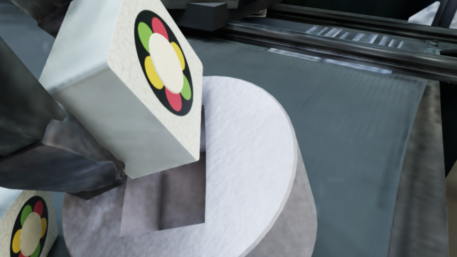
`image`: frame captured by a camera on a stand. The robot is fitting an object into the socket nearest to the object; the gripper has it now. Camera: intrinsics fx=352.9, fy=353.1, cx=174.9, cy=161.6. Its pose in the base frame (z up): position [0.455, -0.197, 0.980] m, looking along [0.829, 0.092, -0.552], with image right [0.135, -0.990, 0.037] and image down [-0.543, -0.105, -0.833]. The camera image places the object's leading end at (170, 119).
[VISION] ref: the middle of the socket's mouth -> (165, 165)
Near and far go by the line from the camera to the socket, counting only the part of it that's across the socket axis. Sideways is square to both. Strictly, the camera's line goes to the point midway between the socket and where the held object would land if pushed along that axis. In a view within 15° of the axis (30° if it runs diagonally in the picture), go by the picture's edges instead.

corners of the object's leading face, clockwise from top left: (148, 87), (202, 64), (199, 162), (133, 180)
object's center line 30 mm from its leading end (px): (105, 47)
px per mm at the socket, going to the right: 3.4
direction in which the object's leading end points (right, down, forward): [0.52, 0.51, 0.69]
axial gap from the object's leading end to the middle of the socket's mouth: 4.9 mm
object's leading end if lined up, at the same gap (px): (157, 156)
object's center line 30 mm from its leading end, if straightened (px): (117, 40)
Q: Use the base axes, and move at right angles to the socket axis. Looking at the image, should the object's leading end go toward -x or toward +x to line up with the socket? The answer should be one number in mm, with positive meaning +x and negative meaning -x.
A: -12.2
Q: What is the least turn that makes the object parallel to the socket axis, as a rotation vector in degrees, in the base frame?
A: [6, 2, 2]
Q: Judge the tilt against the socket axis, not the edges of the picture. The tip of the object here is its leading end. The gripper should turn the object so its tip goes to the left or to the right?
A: So the tip goes to the left.
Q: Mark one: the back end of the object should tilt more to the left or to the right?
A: right
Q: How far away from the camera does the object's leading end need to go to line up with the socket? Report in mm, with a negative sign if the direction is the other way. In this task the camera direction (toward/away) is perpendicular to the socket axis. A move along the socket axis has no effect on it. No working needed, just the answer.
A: -9.9
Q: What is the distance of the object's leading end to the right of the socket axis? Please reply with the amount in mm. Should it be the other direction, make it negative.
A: 9.4
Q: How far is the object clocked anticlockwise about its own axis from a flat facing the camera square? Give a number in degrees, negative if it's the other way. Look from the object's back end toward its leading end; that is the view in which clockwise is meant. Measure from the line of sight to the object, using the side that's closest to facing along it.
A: -34
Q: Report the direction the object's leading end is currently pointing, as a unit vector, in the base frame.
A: [0.36, -0.50, -0.78]
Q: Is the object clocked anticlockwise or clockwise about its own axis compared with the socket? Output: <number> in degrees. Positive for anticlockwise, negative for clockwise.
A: -3
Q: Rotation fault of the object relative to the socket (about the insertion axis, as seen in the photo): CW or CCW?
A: CW
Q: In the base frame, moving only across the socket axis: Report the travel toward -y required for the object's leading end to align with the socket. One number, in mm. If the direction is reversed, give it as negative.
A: -1.7
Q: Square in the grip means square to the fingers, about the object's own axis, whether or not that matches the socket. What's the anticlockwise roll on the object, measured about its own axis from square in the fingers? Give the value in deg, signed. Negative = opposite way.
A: -1
